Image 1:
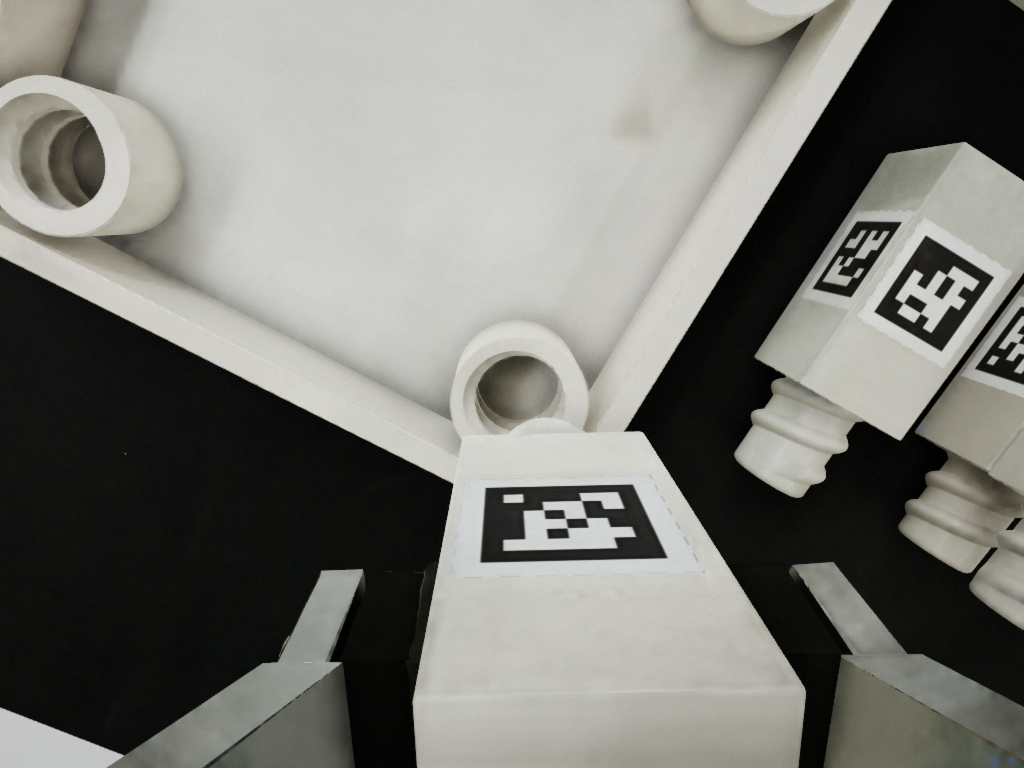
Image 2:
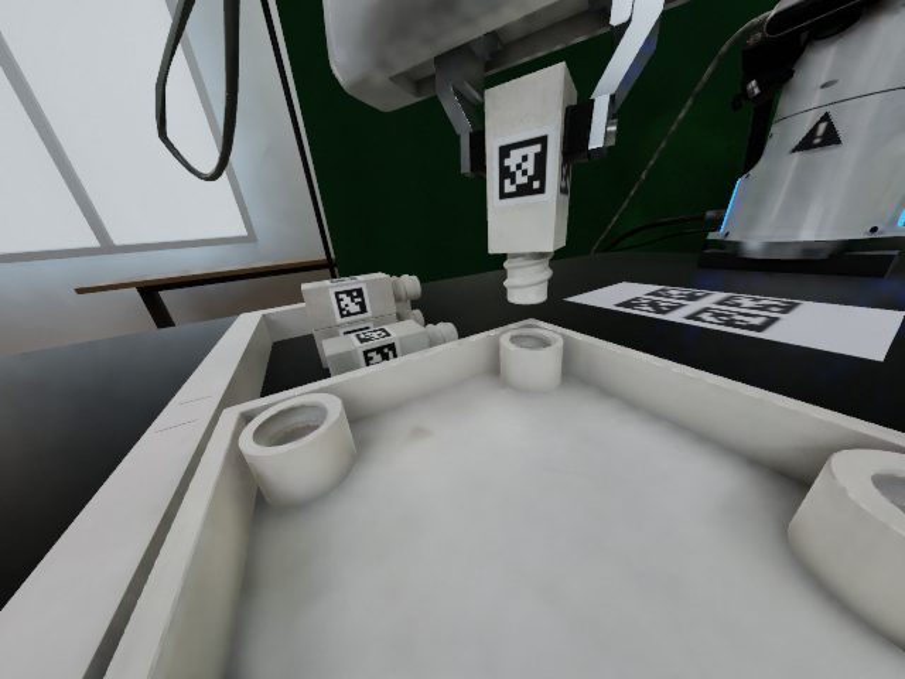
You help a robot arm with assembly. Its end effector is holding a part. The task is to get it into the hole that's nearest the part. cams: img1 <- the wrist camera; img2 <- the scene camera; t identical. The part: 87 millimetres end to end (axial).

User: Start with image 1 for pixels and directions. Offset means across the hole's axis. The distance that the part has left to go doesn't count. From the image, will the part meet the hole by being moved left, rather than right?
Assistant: Yes

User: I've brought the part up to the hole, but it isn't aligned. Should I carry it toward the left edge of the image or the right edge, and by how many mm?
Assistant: The left edge, 4.4 mm

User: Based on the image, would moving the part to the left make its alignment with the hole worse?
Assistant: No

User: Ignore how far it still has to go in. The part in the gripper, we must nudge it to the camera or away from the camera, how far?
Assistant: To the camera, 8.5 mm.
